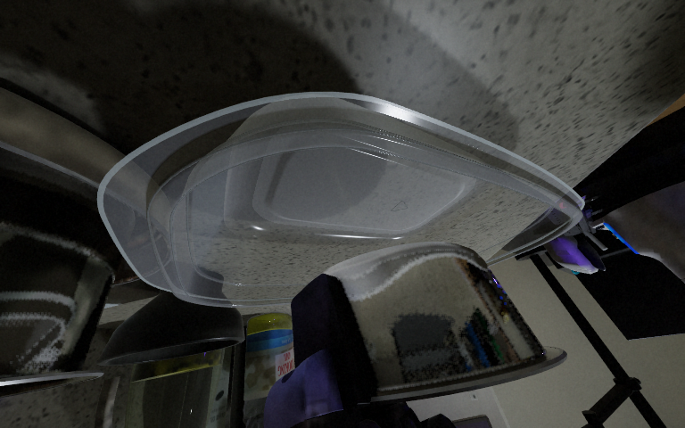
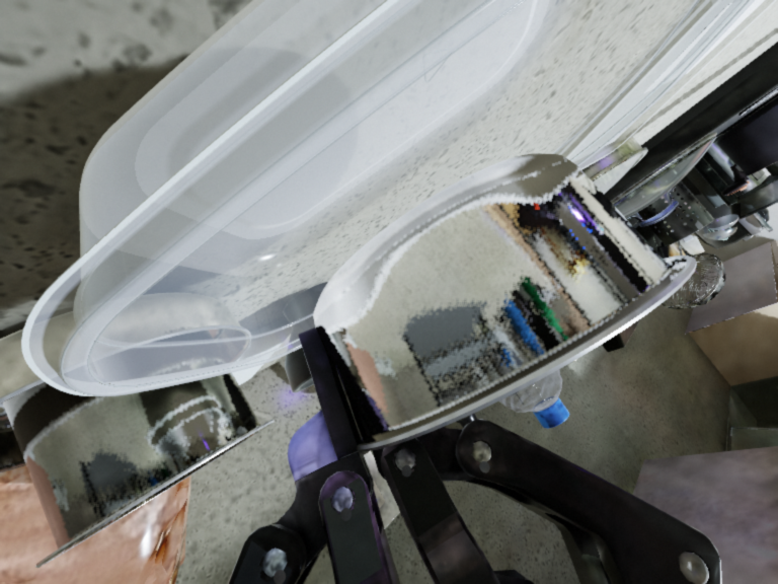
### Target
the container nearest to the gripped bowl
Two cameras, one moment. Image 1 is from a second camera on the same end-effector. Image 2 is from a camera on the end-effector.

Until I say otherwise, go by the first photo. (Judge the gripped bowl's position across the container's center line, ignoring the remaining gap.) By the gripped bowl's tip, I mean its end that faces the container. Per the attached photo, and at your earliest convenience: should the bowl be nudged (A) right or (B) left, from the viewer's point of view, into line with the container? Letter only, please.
A

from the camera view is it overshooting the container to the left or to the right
to the left

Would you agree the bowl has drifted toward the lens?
Yes

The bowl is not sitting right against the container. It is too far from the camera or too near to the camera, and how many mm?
Too near to the camera, by 8.4 mm.

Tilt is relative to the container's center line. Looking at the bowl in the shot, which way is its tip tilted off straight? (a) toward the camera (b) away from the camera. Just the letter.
b
